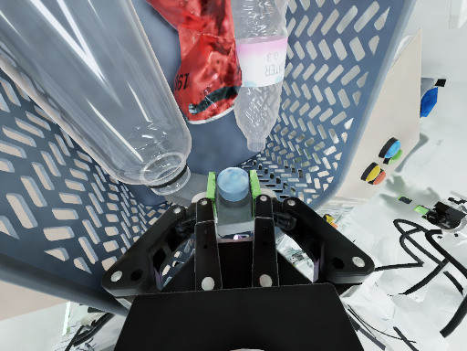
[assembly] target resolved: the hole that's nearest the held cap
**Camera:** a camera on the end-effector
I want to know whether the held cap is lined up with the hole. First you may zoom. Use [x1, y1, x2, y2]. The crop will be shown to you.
[190, 120, 290, 220]
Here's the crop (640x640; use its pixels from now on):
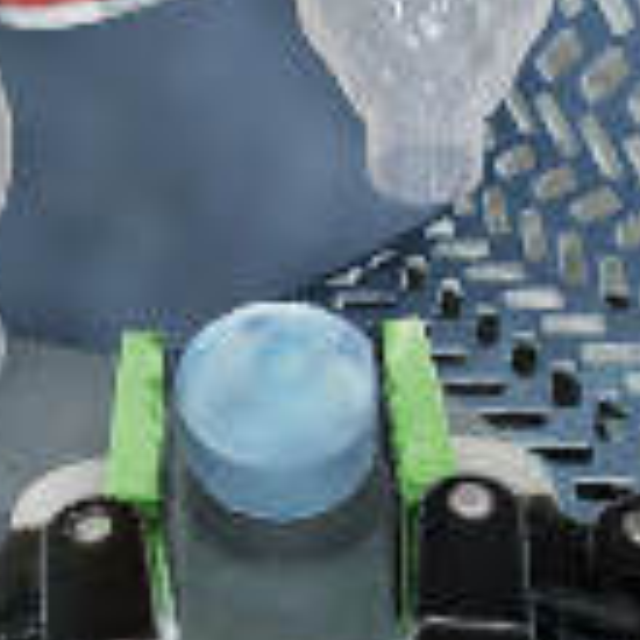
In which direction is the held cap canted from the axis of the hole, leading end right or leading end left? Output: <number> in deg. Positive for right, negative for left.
-3
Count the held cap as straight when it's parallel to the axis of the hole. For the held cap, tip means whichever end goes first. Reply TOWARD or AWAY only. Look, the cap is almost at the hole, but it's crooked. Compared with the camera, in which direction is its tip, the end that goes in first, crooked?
AWAY
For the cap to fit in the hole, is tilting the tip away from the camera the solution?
No
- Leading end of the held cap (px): (281, 441)
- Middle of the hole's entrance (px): (287, 482)
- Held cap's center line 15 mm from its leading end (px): (279, 385)
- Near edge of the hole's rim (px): (299, 566)
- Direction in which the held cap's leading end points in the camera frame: [0.02, 0.62, 0.79]
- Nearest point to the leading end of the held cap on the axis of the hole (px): (281, 440)
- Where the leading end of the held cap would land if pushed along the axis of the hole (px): (287, 483)
